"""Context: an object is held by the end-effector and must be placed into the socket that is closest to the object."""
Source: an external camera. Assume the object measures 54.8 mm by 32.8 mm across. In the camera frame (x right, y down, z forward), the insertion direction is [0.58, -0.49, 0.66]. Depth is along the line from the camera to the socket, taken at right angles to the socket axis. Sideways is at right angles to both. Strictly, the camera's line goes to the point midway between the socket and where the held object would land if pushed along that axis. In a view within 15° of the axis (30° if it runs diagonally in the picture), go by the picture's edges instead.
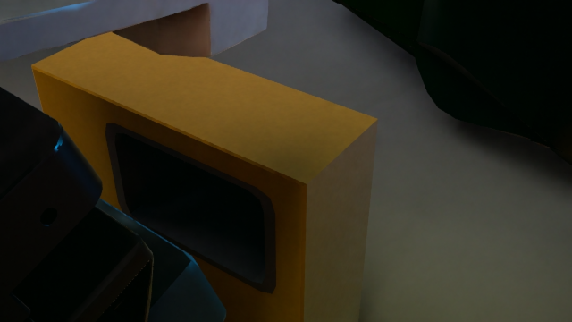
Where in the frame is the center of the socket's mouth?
(187, 207)
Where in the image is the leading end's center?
(149, 242)
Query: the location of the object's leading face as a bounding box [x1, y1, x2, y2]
[68, 173, 233, 312]
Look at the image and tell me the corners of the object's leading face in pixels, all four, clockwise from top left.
(68, 173), (197, 254), (233, 312), (113, 232)
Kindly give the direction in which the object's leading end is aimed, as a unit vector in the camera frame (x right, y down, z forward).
[0.60, -0.69, 0.40]
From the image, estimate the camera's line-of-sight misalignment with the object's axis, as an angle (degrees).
79.1°
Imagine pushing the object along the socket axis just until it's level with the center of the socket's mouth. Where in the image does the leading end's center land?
(192, 208)
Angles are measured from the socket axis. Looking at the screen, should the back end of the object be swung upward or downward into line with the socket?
upward
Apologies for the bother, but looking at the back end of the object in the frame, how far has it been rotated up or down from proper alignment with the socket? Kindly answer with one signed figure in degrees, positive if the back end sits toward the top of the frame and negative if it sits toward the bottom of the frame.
-8.7°
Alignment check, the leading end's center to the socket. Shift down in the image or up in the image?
Up
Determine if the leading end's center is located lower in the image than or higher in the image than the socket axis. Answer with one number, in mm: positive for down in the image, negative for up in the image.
1.1
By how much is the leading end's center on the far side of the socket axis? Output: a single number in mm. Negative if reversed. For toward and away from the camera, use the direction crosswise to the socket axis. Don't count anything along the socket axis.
-1.7
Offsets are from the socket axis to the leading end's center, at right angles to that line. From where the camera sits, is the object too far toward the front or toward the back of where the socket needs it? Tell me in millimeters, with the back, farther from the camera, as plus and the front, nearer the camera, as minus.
-1.7 mm
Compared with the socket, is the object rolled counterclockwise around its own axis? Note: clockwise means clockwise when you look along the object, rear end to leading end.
Yes
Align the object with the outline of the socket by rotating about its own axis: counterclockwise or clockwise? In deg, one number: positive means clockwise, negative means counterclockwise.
2.5
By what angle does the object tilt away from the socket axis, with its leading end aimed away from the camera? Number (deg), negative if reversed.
-17.0
